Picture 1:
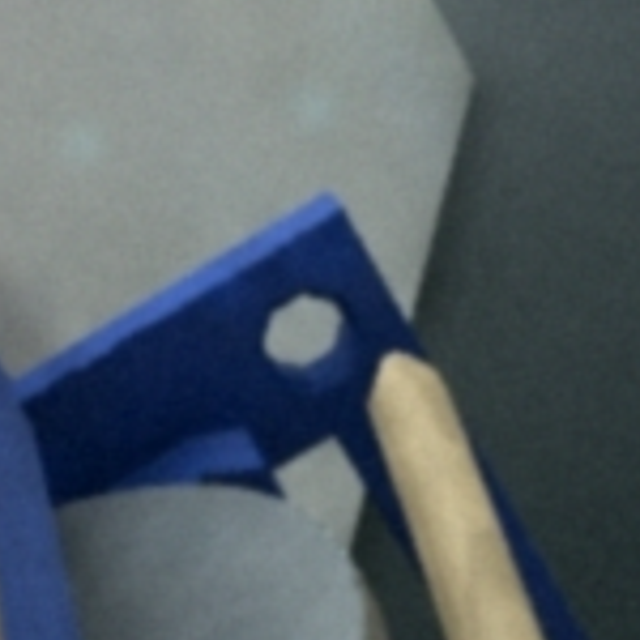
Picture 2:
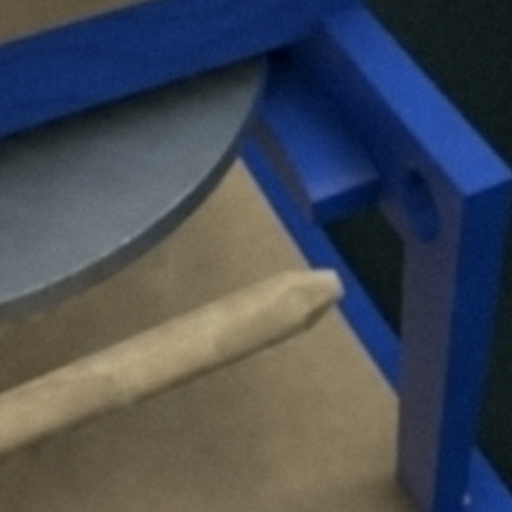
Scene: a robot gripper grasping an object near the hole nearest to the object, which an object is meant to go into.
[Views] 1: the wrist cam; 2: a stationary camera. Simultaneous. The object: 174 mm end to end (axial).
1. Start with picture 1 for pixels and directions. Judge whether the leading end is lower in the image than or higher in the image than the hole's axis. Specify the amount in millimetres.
2.0 mm higher
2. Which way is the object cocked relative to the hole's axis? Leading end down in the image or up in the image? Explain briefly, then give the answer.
Leading end at (396, 364)
30 mm back along its center line: (462, 548)
If it were straight, that would be at (471, 469)
The difference has a component of 84.0 px down in the image
At about 9.61 px/mm, that's 84.0 / 9.61 = 8.7 mm
Its tail end leans asin(8.7 / 30) = 17° that way, so its leading end points up in the image
So: Up
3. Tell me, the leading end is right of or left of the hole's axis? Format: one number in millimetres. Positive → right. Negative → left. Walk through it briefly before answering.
Leading end at (396, 364), hole at (309, 341)
Gap along the axis ≈ 15.9 mm
Pushed straight in, it lands at (362, 319)
Its miss has a component of 54.0 px right
Scale that way ≈ 8.67 px/mm
Offset = 54.0 / 8.67 = 6.2 mm
So: +6.2
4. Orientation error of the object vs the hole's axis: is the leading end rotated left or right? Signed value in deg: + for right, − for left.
+1
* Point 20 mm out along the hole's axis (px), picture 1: (348, 402)
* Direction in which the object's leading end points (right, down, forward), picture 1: [-0.25, -0.69, 0.68]
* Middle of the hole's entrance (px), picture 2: (418, 203)
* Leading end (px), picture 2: (339, 281)
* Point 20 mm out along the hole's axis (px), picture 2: (289, 254)
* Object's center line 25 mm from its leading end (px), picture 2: (168, 356)
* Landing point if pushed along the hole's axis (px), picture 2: (442, 238)
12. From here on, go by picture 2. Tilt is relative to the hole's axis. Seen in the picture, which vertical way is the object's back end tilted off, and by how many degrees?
Down, 2°
